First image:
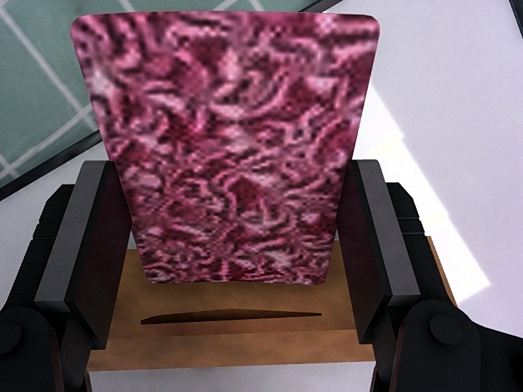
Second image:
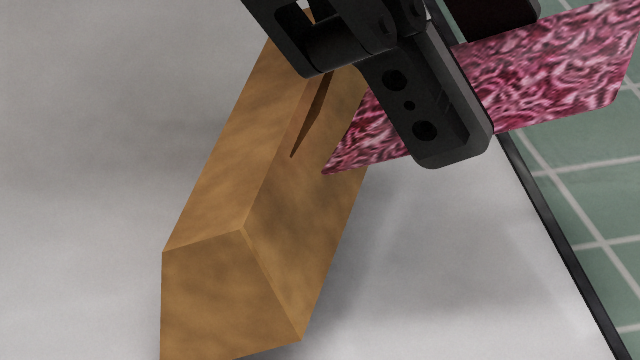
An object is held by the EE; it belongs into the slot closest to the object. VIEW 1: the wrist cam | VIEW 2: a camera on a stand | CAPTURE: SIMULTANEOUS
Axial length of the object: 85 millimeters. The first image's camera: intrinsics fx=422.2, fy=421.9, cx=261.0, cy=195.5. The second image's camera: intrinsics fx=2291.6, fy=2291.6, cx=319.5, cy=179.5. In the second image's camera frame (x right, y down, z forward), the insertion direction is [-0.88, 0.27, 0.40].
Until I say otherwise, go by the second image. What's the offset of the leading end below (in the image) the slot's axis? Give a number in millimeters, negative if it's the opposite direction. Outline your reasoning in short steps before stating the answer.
Leading end at [347, 125], slot at [316, 107]
Gap along the axis ≈ 7.2 mm
Pushed straight in, it lands at [324, 132]
Its miss has a component of 26.6 px down in the image
Scale that way ≈ 3.6 px/mm
Offset = 26.6 / 3.6 = 7.4 mm
Final answer: 7.4
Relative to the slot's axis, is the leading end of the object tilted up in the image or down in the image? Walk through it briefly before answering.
Leading end at [347, 125]
50 mm back along its center line: [510, 81]
If it were straight, that would be at [512, 73]
The difference has a component of 6.3 px down in the image
At about 3.74 px/mm, that's 6.3 / 3.74 = 1.7 mm
Its back end leans asin(1.7 / 50) = 2° that way, so its leading end points up in the image
Final answer: Up
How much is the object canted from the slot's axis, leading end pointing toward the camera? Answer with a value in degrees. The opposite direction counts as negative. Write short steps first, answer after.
Leading end at [347, 125]
50 mm back along its center line: [510, 81]
If it were straight, that would be at [512, 73]
The difference has a component of 3.8 px toward the camera
At about 1.18 px/mm, that's 3.8 / 1.18 = 3.2 mm
Its back end leans asin(3.2 / 50) = 4° that way, so its leading end points away from the camera
Final answer: -4
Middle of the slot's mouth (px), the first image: [230, 314]
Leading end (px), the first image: [237, 282]
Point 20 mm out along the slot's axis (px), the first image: [223, 279]
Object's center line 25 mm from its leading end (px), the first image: [235, 232]
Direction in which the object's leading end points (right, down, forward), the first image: [-0.02, 0.71, 0.71]
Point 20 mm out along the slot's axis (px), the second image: [379, 86]
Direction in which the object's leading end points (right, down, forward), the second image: [-0.86, 0.22, 0.46]
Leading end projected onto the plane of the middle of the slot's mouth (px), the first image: [239, 295]
